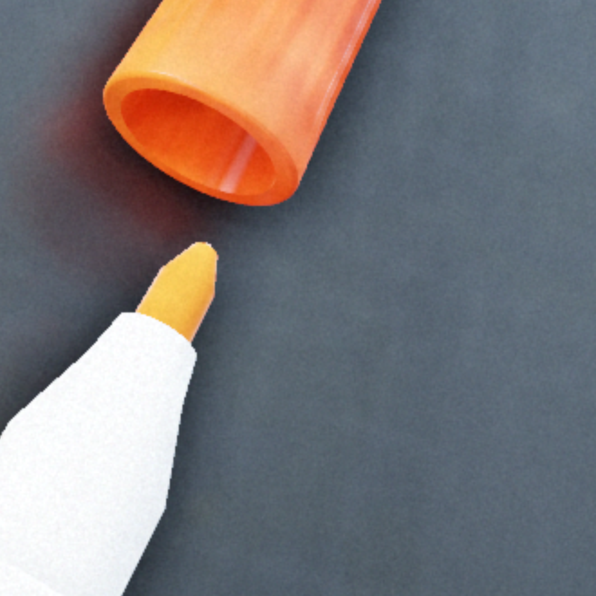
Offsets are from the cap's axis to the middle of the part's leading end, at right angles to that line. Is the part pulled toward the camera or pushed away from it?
pulled
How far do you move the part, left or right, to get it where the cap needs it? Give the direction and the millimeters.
3.7 mm left
